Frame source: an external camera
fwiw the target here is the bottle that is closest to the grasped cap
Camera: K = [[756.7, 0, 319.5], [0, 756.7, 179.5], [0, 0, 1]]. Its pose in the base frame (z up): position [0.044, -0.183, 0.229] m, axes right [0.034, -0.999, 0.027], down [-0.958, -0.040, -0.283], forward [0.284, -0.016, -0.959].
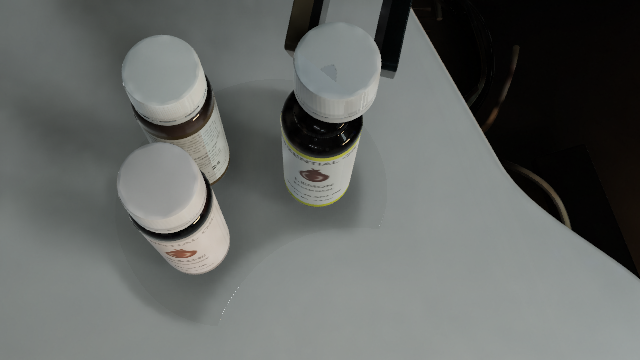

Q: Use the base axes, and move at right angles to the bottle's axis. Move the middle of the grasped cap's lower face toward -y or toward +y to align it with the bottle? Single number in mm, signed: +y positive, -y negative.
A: 2.7
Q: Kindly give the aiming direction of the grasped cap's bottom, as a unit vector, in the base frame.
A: [-0.03, -0.01, -1.00]
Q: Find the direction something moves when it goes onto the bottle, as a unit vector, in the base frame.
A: [0.00, 0.00, -1.00]
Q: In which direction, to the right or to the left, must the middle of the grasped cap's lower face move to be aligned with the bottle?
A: Left
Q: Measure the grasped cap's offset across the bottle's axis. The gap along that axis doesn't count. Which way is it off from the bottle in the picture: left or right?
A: Right
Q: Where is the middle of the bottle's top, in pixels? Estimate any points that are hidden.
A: [323, 104]
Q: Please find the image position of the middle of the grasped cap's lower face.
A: [335, 84]
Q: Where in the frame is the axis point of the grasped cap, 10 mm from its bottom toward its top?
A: [336, 66]
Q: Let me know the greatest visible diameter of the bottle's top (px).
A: 58 px
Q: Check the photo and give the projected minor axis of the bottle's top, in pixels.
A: 54 px
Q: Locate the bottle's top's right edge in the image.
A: [352, 107]
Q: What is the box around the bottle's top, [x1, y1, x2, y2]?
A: [294, 77, 352, 132]
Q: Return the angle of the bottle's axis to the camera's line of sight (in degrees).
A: 22 degrees
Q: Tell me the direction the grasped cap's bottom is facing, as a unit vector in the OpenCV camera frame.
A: [-0.02, 0.31, 0.95]
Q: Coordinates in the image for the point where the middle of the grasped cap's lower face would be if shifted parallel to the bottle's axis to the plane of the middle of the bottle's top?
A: [332, 105]
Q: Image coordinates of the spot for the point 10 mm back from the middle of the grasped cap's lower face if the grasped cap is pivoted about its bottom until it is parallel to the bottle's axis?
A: [337, 67]
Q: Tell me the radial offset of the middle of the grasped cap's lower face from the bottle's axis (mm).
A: 2.7 mm
